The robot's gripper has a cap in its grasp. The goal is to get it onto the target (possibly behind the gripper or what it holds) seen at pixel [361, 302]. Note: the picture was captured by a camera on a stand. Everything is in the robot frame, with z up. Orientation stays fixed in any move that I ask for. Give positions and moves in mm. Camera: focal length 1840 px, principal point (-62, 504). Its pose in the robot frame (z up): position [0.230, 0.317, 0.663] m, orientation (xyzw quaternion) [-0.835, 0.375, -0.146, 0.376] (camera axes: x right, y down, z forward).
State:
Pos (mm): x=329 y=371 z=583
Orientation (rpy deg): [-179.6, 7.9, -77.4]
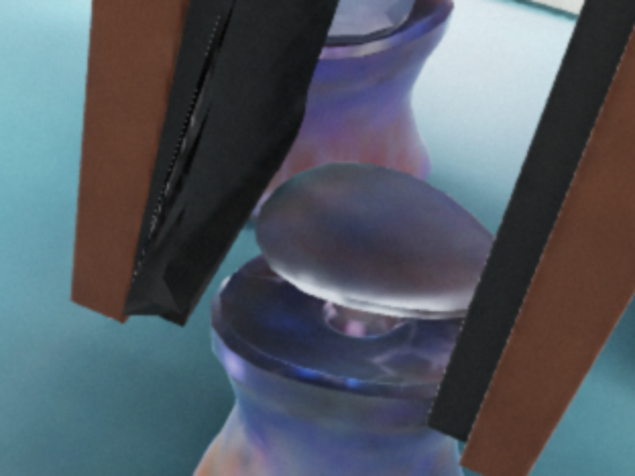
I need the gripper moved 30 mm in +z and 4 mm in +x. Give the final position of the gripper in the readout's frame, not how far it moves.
x=333 y=371 z=613

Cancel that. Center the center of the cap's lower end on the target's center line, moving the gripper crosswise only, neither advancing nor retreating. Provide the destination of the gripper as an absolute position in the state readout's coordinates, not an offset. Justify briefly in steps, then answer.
Now at x=329 y=371 z=583
Move by x=0 y=1 z=0
x: 329 + 0 = 329
y: 371 + 1 = 372
z: 583 + 0 = 583
So: x=329 y=372 z=583
